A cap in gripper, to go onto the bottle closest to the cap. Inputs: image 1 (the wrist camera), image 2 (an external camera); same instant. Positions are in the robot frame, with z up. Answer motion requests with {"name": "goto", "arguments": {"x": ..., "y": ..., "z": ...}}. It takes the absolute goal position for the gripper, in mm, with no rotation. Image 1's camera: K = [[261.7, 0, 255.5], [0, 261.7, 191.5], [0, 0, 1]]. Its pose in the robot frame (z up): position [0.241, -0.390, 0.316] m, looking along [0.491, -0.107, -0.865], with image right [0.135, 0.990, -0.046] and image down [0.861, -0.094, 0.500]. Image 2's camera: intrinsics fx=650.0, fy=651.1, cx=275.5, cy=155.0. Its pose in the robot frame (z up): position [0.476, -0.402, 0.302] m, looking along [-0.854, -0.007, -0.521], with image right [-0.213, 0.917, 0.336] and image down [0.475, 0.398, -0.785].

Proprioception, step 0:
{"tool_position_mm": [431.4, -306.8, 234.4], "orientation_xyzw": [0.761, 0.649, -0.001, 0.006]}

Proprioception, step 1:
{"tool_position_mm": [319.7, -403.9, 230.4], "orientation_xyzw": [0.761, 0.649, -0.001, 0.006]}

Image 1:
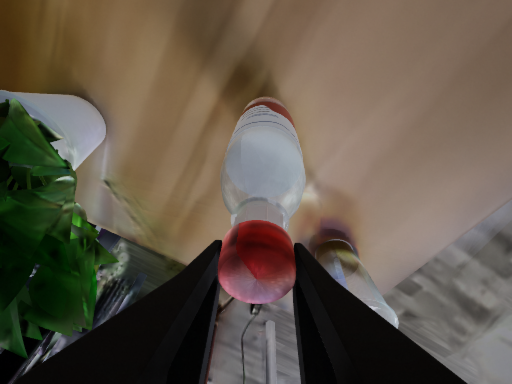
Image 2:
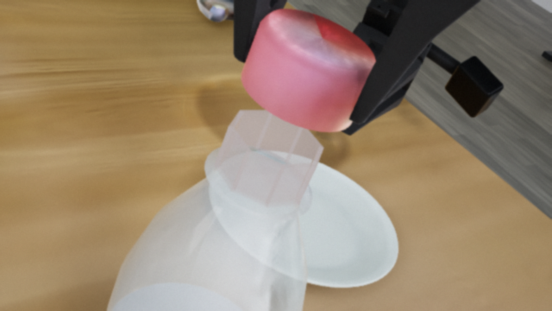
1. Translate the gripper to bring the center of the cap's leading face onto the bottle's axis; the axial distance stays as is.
{"name": "goto", "arguments": {"x": 324.3, "y": -404.6, "z": 230.4}}

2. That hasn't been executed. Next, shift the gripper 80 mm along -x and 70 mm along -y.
{"name": "goto", "arguments": {"x": 239.7, "y": -473.9, "z": 230.4}}
